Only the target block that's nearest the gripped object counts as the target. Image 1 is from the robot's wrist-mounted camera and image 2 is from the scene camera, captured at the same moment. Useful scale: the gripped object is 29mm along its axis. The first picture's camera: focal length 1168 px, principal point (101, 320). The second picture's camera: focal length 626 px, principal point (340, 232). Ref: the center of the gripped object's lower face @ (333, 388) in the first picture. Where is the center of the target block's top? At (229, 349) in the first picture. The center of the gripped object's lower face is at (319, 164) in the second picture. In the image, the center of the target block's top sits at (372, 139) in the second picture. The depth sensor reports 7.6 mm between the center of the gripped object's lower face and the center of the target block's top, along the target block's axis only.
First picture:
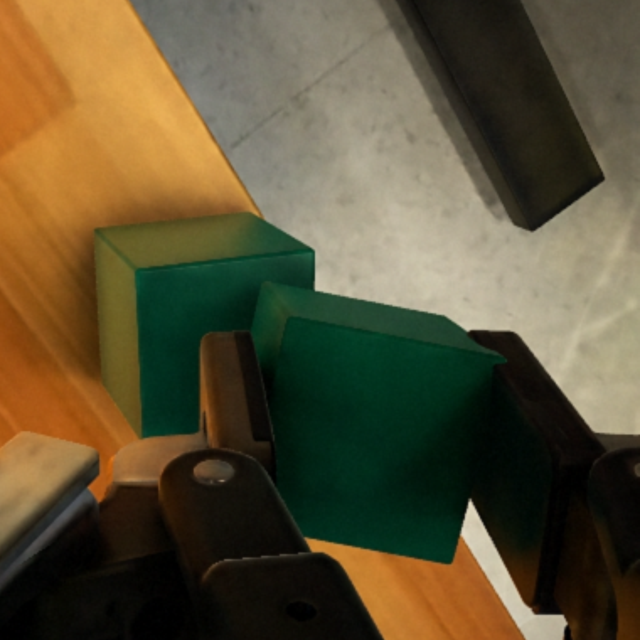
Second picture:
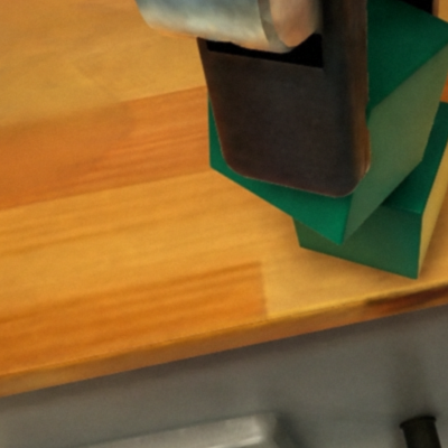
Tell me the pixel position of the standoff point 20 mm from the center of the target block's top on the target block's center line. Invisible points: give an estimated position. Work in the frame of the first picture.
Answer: (276, 395)
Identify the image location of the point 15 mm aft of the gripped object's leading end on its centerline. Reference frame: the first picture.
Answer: (351, 414)
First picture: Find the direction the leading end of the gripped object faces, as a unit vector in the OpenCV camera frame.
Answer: [0.02, -0.19, 0.98]
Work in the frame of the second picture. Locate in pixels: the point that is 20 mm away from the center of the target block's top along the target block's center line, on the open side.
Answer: (369, 69)
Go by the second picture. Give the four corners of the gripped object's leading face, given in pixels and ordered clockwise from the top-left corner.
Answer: (207, 167), (302, 97), (422, 161), (339, 248)
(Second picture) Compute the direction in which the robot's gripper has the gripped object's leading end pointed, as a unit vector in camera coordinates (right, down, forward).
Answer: [-0.13, 0.66, 0.74]
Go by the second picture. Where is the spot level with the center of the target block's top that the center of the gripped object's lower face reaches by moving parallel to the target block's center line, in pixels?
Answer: (323, 187)
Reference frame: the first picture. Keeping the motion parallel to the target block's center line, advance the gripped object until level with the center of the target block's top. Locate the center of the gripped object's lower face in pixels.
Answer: (313, 371)
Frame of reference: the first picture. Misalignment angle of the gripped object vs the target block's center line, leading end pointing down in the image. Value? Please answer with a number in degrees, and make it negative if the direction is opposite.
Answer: 6.6
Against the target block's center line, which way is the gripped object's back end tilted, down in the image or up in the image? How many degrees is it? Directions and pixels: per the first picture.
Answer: 6.6° up
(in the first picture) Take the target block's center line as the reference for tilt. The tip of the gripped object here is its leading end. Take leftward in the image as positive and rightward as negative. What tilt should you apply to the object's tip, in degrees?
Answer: 14.5°
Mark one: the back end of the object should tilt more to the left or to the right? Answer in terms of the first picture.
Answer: right
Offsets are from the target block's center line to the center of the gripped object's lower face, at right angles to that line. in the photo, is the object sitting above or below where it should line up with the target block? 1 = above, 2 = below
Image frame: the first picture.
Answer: 2
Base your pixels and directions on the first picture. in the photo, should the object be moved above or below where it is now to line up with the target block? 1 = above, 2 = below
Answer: 1
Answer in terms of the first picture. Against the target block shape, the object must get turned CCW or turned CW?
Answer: CCW
